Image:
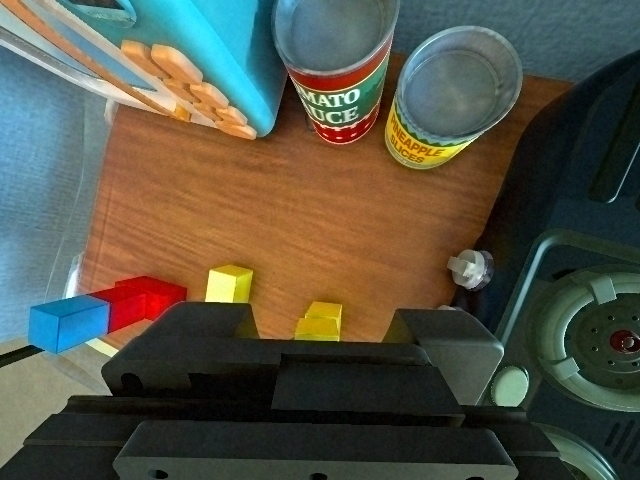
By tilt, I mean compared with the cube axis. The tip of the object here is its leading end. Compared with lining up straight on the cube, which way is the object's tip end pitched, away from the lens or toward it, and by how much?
Away from the lens, 8°

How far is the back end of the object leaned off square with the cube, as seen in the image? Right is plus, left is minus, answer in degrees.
9°

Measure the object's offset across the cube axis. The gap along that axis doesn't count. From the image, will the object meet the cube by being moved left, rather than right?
No

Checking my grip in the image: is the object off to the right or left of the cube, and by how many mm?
Left, 2.3 mm
